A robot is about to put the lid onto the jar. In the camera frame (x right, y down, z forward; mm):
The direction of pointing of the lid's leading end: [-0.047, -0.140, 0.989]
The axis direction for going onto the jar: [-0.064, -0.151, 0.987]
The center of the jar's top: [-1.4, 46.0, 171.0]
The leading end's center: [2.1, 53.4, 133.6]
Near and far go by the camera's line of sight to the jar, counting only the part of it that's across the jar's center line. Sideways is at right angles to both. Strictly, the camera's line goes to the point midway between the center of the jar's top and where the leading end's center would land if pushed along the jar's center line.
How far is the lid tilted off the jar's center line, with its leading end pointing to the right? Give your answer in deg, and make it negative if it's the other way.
+1
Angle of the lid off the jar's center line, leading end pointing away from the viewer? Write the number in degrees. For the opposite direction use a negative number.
+1
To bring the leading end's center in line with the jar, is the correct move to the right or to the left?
left
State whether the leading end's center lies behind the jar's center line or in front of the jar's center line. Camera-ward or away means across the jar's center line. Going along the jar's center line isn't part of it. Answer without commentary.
behind
